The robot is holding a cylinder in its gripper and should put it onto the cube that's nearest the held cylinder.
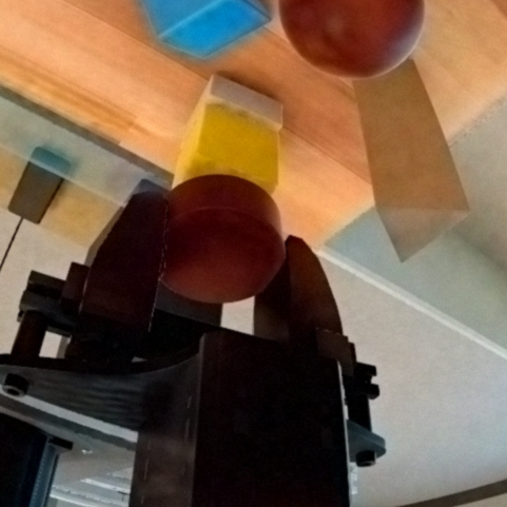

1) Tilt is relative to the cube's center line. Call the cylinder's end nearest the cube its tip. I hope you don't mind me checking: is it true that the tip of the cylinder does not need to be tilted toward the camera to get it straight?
No

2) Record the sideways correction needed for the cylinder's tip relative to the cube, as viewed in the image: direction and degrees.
Right, 3°

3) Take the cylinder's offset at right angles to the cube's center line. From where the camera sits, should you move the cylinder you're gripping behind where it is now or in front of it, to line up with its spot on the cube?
In front
